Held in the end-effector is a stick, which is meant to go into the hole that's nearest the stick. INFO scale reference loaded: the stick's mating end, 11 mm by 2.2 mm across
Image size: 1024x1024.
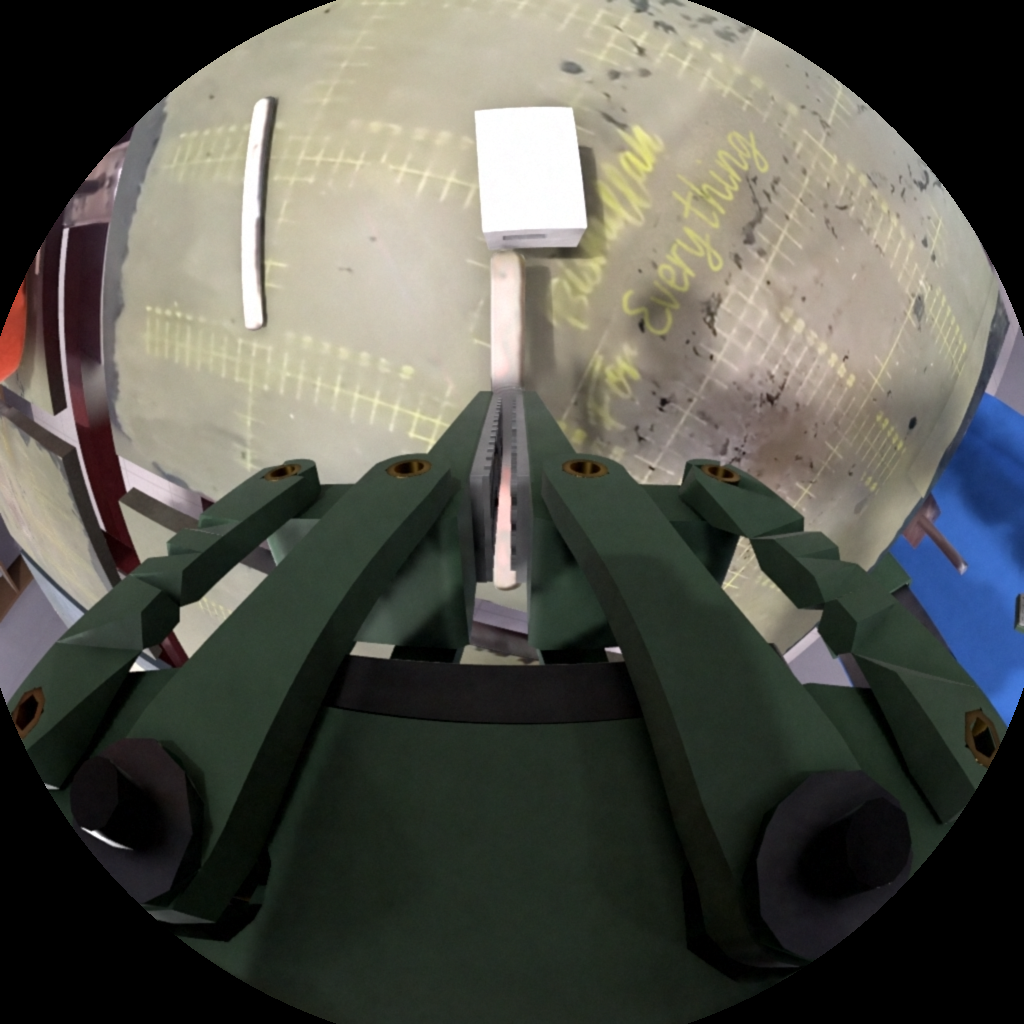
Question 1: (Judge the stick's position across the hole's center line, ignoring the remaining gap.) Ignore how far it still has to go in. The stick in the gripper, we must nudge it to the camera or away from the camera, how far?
To the camera, 8 mm.

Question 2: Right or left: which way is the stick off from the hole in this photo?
It's off to the left.

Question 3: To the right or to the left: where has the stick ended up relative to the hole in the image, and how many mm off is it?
To the left, 6 mm

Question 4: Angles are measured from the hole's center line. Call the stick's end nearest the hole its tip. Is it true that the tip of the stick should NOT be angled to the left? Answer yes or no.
no
